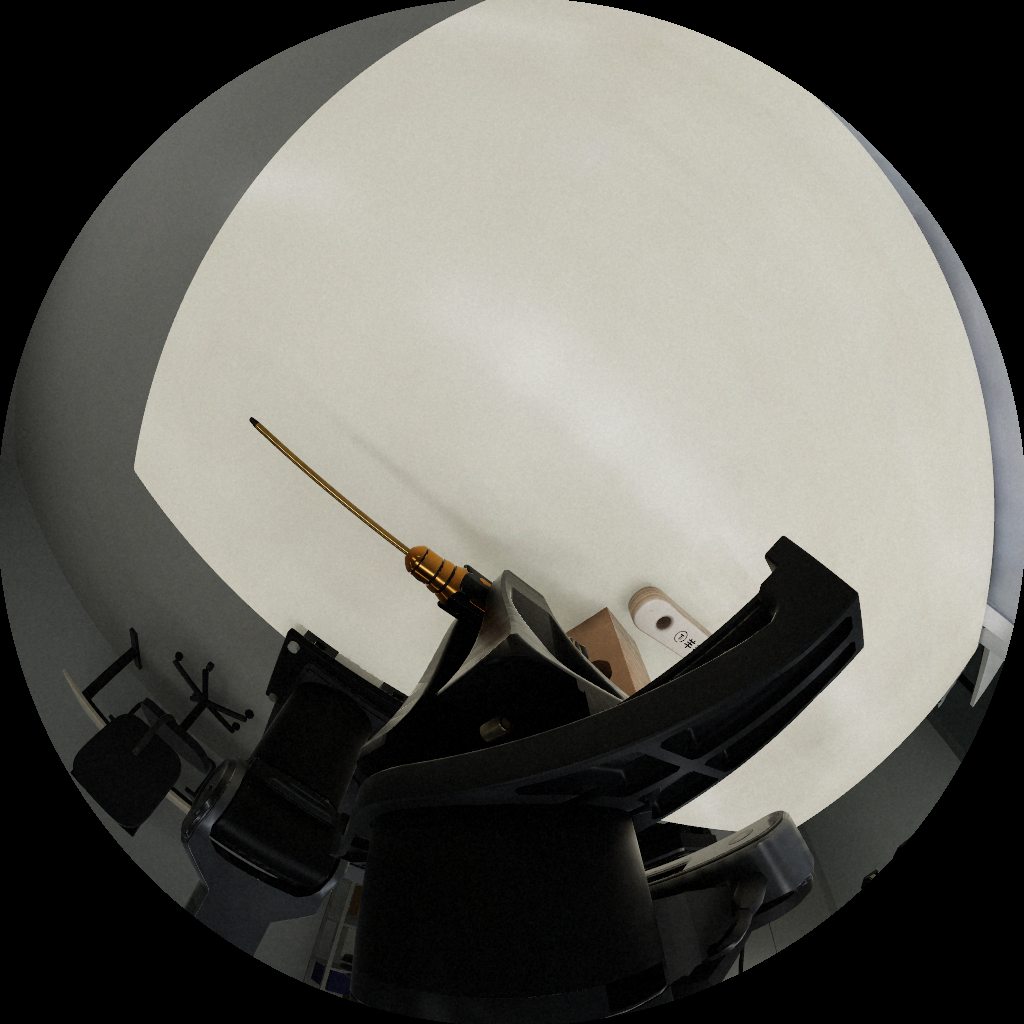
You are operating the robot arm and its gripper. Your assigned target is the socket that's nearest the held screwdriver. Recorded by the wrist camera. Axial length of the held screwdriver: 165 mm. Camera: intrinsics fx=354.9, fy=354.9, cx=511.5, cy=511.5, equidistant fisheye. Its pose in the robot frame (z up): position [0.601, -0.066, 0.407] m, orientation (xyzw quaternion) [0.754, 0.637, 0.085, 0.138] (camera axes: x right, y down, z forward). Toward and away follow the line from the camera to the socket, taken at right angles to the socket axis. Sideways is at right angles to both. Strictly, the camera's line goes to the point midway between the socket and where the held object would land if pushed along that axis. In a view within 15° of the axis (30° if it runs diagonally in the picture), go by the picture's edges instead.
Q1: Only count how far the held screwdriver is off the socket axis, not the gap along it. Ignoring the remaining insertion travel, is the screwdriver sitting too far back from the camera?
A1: No.
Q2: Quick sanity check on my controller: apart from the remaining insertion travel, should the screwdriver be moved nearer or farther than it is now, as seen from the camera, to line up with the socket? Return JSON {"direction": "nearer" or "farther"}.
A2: {"direction": "farther"}
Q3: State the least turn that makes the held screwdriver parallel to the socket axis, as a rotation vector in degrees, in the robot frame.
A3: [3, -5, -9]
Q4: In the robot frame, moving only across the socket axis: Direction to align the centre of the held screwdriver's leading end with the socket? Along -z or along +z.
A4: -z
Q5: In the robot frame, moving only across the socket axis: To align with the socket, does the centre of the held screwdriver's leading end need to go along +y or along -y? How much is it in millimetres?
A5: 4 mm -y
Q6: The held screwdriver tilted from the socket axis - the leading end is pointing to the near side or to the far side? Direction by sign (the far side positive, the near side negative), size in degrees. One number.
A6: 1.2
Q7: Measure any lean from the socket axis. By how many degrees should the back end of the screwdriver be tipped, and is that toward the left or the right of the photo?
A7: 10.1°, toward the right.
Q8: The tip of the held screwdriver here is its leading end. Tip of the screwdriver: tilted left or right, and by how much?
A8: Right by 10.1°
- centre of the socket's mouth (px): [592, 678]
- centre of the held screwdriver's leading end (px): [572, 664]
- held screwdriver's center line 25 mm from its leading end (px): [532, 639]
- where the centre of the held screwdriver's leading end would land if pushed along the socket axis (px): [605, 696]
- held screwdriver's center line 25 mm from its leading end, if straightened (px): [539, 631]
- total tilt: 10.2 degrees
